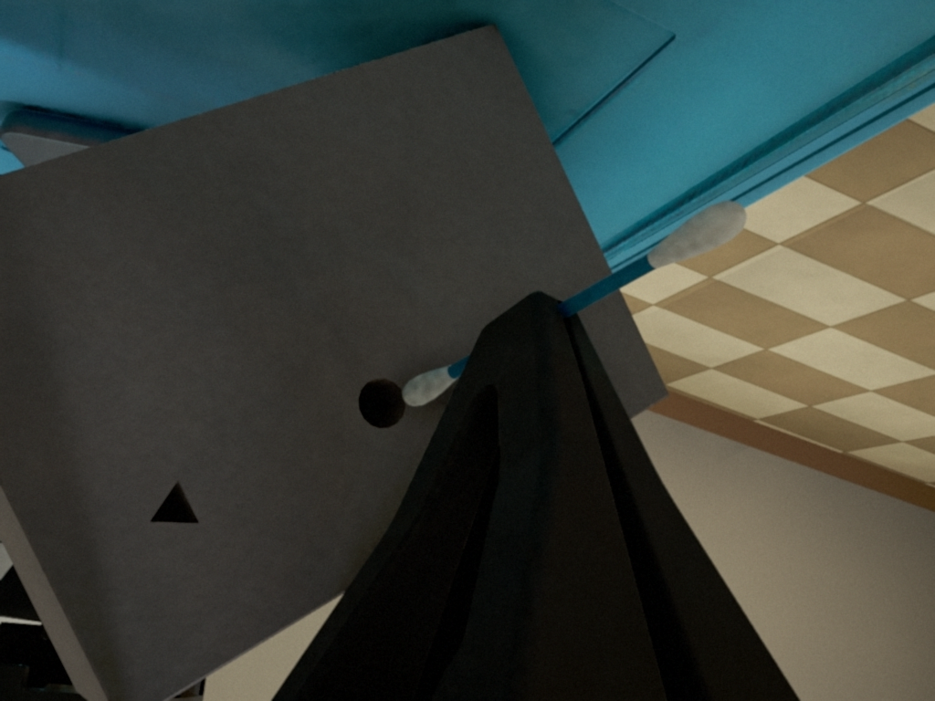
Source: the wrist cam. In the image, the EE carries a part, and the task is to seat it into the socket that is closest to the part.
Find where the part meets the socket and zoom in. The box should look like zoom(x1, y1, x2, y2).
zoom(340, 340, 500, 500)
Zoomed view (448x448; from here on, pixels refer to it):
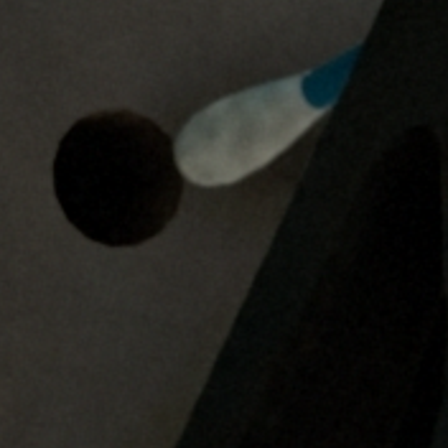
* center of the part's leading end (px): (191, 160)
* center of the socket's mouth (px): (118, 177)
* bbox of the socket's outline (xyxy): [52, 107, 183, 247]
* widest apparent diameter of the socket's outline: 142 px
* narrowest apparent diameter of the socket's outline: 128 px
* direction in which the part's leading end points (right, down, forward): [-0.55, 0.32, 0.77]
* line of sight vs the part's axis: 35°
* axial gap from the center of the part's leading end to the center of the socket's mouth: 10.5 mm
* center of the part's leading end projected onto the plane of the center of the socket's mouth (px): (124, 183)
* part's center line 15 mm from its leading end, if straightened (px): (299, 124)
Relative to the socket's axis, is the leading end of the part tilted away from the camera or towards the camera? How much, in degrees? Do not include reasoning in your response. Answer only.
towards, 9°
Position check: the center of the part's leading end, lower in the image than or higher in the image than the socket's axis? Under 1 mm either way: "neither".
neither
